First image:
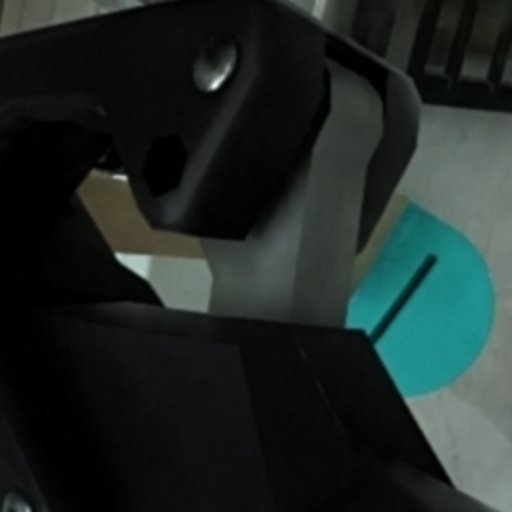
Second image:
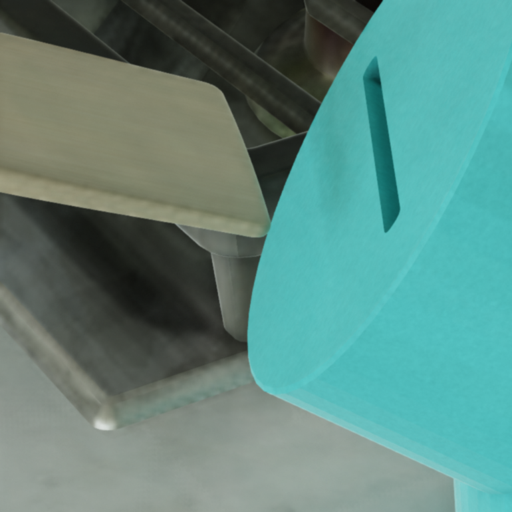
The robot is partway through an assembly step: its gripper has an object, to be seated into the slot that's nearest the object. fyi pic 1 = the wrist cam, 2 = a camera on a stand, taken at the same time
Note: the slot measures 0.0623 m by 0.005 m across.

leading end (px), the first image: [379, 248]
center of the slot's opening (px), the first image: [397, 305]
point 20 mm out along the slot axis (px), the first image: [392, 307]
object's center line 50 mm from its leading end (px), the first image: [331, 243]
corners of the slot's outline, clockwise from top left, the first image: [430, 252], [438, 258], [365, 356], [357, 350]
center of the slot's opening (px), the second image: [380, 139]
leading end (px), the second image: [248, 160]
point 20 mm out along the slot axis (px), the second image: [280, 88]
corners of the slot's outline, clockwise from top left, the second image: [376, 52], [400, 212], [385, 236], [362, 74]
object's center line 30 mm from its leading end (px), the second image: [89, 128]
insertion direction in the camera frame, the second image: [0.85, 0.41, 0.33]
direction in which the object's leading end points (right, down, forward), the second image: [0.92, 0.17, 0.35]
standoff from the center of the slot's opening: 12.9 mm
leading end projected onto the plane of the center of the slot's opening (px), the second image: [310, 190]
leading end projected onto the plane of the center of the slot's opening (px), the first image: [383, 249]

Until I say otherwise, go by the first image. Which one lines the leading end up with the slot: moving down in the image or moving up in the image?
down

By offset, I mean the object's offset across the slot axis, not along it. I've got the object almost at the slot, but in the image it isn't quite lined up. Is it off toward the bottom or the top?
top

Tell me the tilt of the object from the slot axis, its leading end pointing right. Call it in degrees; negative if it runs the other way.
14.7

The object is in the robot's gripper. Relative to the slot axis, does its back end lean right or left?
left

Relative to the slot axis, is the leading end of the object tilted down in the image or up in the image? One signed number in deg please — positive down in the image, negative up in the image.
1.1

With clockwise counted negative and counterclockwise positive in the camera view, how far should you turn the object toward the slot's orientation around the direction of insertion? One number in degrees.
-3.8°

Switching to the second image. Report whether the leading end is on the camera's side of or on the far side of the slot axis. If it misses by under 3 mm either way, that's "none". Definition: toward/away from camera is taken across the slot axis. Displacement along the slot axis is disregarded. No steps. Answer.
far side
